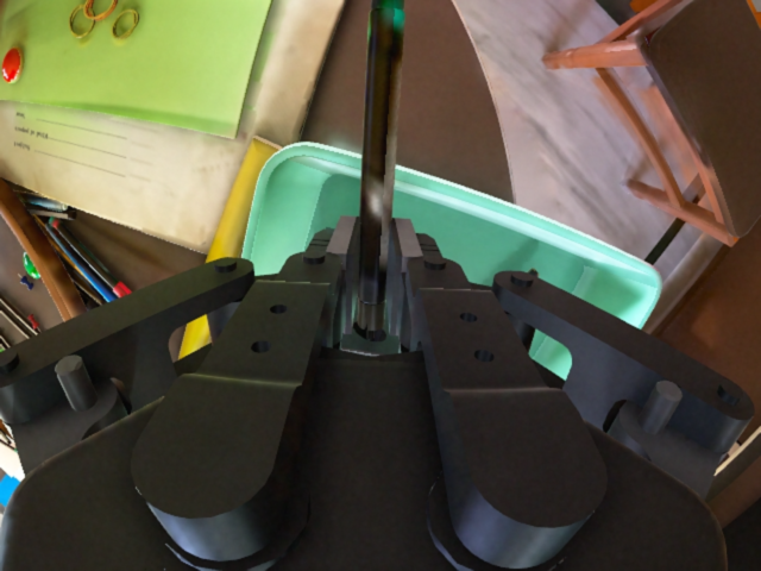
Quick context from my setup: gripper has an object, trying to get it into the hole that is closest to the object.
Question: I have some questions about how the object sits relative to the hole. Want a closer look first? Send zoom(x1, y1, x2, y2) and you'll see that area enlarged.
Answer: zoom(340, 240, 510, 410)
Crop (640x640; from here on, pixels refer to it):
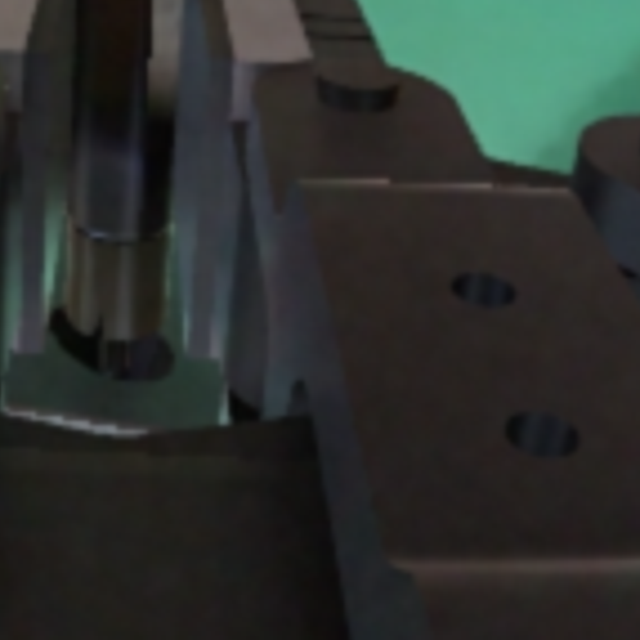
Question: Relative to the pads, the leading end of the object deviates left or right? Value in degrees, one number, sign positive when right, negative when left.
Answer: 0
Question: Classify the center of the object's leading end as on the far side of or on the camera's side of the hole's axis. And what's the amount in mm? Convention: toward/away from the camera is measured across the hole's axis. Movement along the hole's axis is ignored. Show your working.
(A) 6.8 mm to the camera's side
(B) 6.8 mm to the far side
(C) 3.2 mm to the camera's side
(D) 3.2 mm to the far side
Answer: Leading end at (113, 375), hole at (111, 341)
Gap along the axis ≈ 0.8 mm
Pushed straight in, it lands at (110, 381)
Its miss has a component of 36.9 px towards the camera
Scale that way ≈ 5.4 px/mm
Offset = 36.9 / 5.4 = 6.8 mm
Answer: A
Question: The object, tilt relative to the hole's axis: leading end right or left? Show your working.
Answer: Leading end at (113, 375)
30 mm back along its center line: (127, 95)
If it were straight, that would be at (218, 106)
The difference has a component of 88.8 px left
At about 11.49 px/mm, that's 88.8 / 11.49 = 7.7 mm
Its tail end leans asin(7.7 / 30) = 15° that way, so its leading end points right
Answer: Right
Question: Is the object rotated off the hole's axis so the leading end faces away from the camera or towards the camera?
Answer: Away
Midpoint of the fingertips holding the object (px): (127, 50)
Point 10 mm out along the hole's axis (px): (143, 261)
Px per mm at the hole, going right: 9.8
